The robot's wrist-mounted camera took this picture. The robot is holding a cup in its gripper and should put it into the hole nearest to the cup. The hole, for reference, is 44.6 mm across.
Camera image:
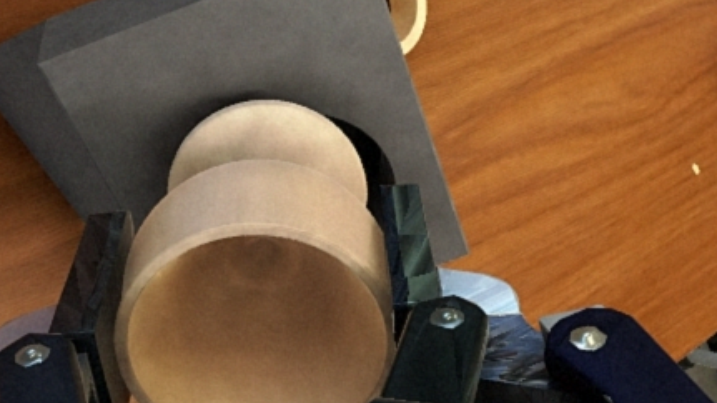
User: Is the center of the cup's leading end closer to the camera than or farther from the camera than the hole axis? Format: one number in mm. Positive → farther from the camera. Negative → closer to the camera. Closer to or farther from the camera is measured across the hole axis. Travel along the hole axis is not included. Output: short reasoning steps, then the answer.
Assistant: Leading end at (268, 187), hole at (297, 202)
Gap along the axis ≈ 6.7 mm
Pushed straight in, it lands at (265, 171)
Its miss has a component of 36.6 px closer to the camera
Scale that way ≈ 3.86 px/mm
Offset = 36.6 / 3.86 = 9.5 mm
Answer: -9.5
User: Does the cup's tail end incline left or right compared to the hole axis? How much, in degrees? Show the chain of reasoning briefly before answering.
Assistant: Leading end at (268, 187)
50 mm back along its center line: (260, 322)
If it were straight, that would be at (296, 339)
The difference has a component of 31.3 px left
At about 5.9 px/mm, that's 31.3 / 5.9 = 5.3 mm
Its tail end leans asin(5.3 / 50) = 6° that way, so its leading end points right
Answer: Left, 6 degrees
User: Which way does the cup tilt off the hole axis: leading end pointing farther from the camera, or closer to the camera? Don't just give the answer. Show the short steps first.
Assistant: Leading end at (268, 187)
50 mm back along its center line: (260, 322)
If it were straight, that would be at (296, 339)
The difference has a component of 22.0 px closer to the camera
At about 4.55 px/mm, that's 22.0 / 4.55 = 4.8 mm
Its tail end leans asin(4.8 / 50) = 6° that way, so its leading end points farther from the camera
Answer: Farther
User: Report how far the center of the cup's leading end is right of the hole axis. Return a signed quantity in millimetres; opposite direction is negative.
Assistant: -5.6
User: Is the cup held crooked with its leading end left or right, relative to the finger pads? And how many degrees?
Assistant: 0 degrees
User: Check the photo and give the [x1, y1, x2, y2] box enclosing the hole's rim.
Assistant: [197, 113, 396, 282]
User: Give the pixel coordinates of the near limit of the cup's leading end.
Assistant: (250, 98)
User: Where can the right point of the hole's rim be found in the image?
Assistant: (395, 182)
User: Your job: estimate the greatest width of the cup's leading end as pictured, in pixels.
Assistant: 195 px
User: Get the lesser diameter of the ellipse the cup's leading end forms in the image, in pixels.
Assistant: 171 px
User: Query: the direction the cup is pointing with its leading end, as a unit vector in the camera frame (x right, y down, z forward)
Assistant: [-0.04, -0.47, 0.88]
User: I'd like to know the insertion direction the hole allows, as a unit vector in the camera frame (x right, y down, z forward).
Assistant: [-0.16, -0.53, 0.83]
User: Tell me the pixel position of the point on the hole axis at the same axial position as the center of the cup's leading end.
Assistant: (301, 218)
